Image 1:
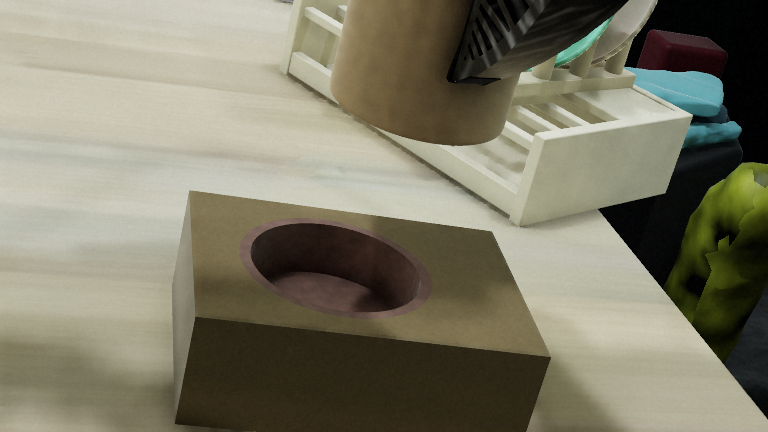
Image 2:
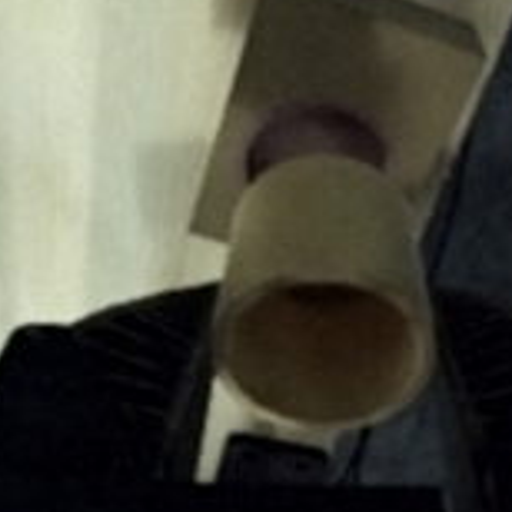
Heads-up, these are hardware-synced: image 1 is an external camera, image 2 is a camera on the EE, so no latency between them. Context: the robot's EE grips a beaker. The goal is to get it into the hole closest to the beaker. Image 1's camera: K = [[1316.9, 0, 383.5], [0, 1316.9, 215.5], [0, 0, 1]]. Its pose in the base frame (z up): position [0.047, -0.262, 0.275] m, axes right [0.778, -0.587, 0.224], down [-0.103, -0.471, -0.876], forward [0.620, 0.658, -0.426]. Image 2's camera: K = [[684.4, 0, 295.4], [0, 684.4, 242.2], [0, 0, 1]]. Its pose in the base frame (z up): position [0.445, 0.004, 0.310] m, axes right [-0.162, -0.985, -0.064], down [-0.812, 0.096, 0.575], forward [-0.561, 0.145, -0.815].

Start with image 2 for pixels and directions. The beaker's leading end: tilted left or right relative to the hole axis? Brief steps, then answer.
Leading end at (322, 232)
50 mm back along its center line: (322, 340)
If it were straight, that would be at (316, 339)
The difference has a component of 5.4 px right
At about 3.79 px/mm, that's 5.4 / 3.79 = 1.4 mm
Its rear end leans asin(1.4 / 50) = 2° that way, so its leading end points left
Answer: left
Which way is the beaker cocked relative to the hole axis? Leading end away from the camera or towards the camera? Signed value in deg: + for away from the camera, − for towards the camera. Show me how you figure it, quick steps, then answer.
If it were straight, the beaker would be seen about 34° from end-on
It's seen about 35° from end-on
Its rear end leans 35 - 34 = 1° away from the camera, so its leading end points towards the camera
Answer: -1
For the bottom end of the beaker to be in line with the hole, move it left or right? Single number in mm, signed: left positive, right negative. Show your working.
Leading end at (322, 232), hole at (316, 172)
Gap along the axis ≈ 61.7 mm
Pushed straight in, it lands at (327, 145)
Its miss has a component of 9.0 px right
Scale that way ≈ 2.49 px/mm
Offset = 9.0 / 2.49 = 3.6 mm
Answer: 3.6
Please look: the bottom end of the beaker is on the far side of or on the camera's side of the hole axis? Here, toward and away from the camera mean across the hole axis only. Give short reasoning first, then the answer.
Image 2: leading end at (322, 232), hole at (316, 172)
Image 1: leading end at (416, 105), hole at (336, 265)
Let g be the gap along the axis, d the offset away from image 2's camera, and s the offset to the right in image 2
s ≈ 3.6 mm
In image 2 it looks 19.1 mm out along the axis: 0.49 g + 0.87 d - 0.01 s = 19.1
In image 1 it looks 56.1 mm out along the axis: 0.88 g - 0.23 d - 0.4 s = 56.1
Solving: g = 62.0 mm, d = -12.9 mm
Answer: camera's side
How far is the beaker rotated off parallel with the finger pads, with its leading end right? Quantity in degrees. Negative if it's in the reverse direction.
0
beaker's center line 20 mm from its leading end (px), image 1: (432, 48)
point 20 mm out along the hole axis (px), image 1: (348, 213)
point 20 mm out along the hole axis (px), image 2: (314, 198)
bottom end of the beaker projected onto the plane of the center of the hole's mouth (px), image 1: (374, 269)
